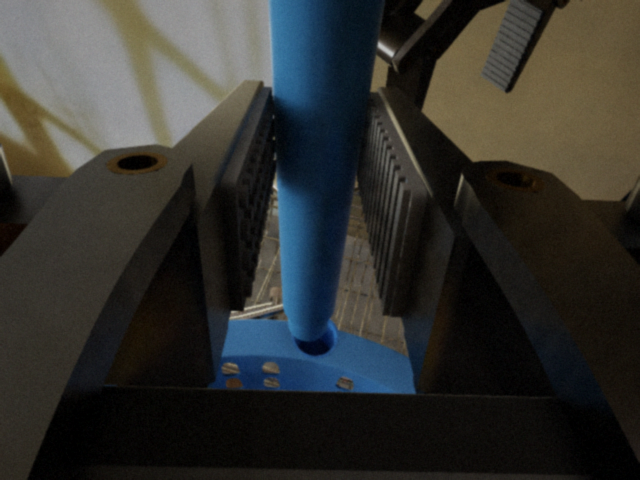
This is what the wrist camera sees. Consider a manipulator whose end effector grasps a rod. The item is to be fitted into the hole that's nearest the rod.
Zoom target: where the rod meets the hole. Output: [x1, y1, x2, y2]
[230, 270, 400, 440]
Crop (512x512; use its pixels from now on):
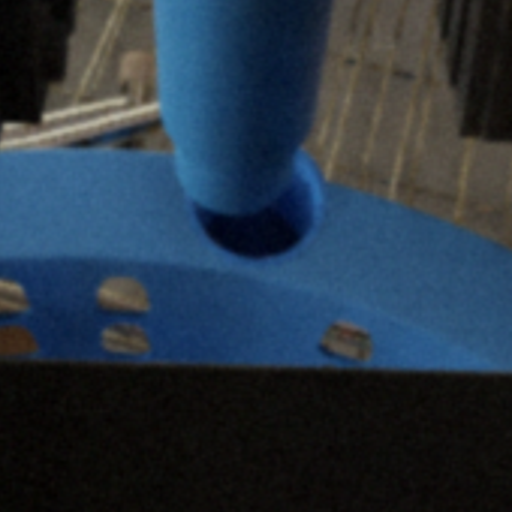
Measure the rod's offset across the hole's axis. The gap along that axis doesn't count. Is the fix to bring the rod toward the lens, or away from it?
Away from the lens, 2 mm.
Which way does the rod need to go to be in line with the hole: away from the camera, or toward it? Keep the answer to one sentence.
It needs to go away from the camera.
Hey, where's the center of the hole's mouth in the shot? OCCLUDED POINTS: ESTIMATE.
(257, 197)
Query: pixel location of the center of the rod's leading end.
(234, 161)
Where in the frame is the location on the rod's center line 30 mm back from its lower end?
(240, 57)
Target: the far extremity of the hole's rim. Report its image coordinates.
(262, 140)
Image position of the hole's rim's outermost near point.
(251, 257)
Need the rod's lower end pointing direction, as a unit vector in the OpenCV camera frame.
[-0.05, 0.60, 0.80]
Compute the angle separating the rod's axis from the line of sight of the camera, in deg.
25.8°
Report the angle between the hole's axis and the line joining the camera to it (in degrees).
23.4°
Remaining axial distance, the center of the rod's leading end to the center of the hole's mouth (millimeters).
16 mm
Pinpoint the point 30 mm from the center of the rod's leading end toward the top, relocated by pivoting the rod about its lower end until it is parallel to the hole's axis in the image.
(242, 61)
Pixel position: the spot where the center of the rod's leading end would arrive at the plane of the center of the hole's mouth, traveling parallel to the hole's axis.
(231, 206)
